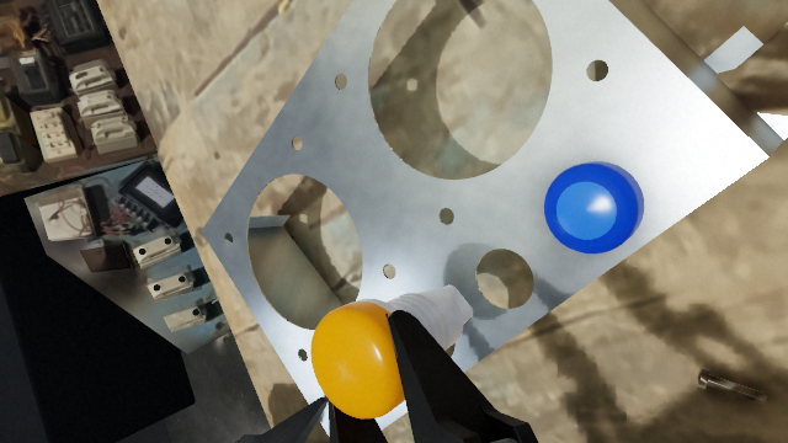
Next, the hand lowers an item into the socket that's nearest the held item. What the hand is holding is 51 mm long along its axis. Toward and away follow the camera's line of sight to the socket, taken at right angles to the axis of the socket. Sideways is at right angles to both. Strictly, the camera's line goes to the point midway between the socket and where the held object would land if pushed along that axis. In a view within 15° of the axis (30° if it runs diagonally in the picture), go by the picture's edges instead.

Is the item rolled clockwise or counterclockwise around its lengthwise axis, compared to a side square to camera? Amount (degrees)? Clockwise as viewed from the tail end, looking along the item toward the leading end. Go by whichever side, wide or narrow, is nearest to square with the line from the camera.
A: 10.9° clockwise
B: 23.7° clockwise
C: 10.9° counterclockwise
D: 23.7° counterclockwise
C
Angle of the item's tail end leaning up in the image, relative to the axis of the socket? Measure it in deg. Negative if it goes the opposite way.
1.2
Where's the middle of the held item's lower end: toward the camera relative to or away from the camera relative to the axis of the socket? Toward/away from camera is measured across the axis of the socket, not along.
away
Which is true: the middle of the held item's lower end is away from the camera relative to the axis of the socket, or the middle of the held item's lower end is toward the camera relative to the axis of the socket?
away
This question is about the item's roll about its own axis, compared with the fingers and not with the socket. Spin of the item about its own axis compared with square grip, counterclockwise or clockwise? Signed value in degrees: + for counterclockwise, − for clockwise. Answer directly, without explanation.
-1.4
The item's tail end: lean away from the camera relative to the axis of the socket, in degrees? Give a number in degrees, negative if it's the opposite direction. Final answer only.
0.4
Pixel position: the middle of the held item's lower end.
[451, 309]
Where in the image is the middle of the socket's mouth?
[503, 279]
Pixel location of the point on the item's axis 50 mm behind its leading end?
[345, 368]
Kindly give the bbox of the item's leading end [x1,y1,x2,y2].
[427, 281, 477, 336]
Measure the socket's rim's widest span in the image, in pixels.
63 px
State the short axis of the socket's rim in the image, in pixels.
55 px
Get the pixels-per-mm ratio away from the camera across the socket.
2.6
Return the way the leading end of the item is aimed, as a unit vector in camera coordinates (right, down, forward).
[0.58, -0.14, 0.80]
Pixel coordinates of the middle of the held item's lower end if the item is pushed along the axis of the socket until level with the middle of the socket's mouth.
[492, 284]
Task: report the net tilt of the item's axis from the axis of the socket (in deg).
1.2°
